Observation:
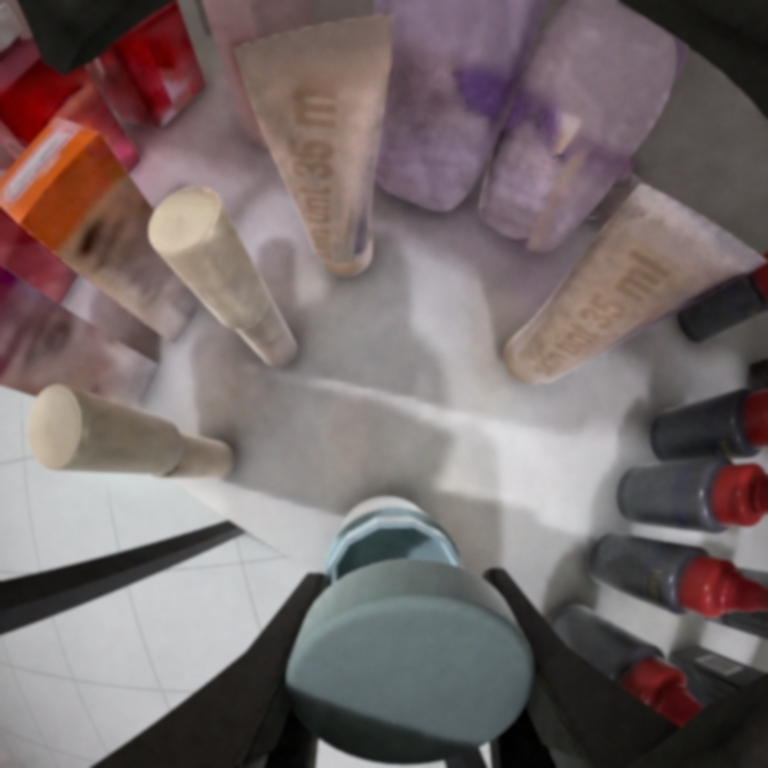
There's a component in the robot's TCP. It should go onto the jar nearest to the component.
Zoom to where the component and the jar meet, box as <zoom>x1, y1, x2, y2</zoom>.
<zoom>190, 368, 590, 768</zoom>
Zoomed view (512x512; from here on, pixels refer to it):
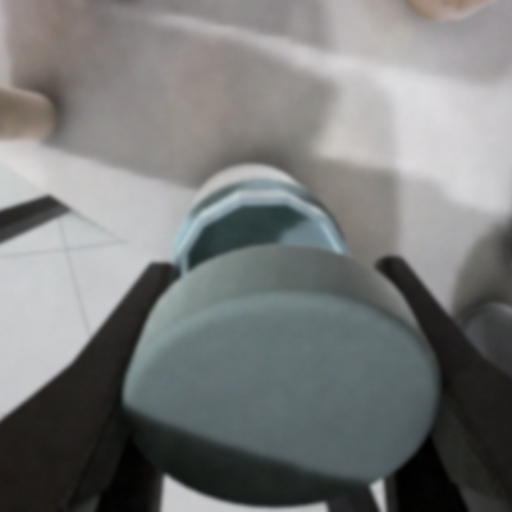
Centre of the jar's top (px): (264, 282)
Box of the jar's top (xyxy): [174, 196, 352, 360]
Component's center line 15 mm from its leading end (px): (284, 421)
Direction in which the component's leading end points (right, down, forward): [0.02, 0.02, 1.00]
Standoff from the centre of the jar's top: 24 mm
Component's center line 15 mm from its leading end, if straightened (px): (290, 404)
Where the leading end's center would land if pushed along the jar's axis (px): (268, 308)
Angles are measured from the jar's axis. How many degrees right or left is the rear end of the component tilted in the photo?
5° left.
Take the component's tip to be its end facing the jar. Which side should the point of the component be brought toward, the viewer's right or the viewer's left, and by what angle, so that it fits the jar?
The viewer's left, 5°
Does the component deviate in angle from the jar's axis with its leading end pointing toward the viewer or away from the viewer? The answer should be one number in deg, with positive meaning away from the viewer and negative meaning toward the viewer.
-11
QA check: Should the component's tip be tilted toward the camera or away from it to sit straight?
The tip should be tilted 11° away from the camera.
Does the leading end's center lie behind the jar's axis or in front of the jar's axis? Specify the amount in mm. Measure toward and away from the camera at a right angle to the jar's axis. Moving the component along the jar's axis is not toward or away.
Behind, 6 mm
